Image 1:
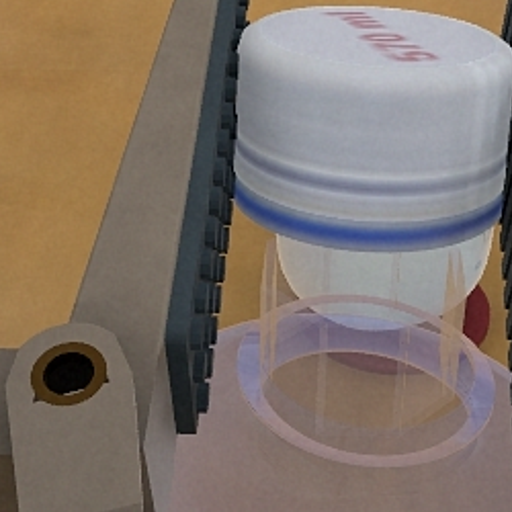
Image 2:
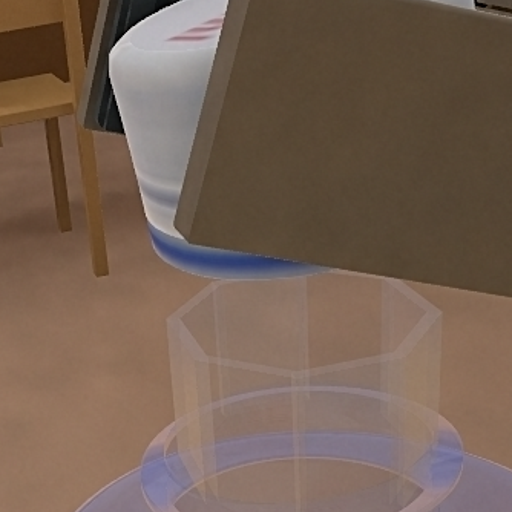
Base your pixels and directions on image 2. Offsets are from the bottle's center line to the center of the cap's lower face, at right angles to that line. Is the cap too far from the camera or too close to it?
Too far from the camera, by 1 mm.
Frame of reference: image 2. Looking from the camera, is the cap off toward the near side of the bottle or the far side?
Far side
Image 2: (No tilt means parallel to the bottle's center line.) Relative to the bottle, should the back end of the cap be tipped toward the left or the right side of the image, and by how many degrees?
Toward the right side, 9 degrees
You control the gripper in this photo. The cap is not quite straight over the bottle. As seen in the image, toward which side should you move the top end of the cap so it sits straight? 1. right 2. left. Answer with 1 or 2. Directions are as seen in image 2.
1
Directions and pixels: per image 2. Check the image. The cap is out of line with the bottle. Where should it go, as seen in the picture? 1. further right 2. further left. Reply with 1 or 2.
2
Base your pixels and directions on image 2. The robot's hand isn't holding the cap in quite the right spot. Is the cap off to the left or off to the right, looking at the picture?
It's off to the right.
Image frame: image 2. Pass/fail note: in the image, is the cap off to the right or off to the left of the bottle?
Off to the right
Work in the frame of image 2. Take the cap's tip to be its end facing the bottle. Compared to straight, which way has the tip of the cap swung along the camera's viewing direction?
Away from the camera
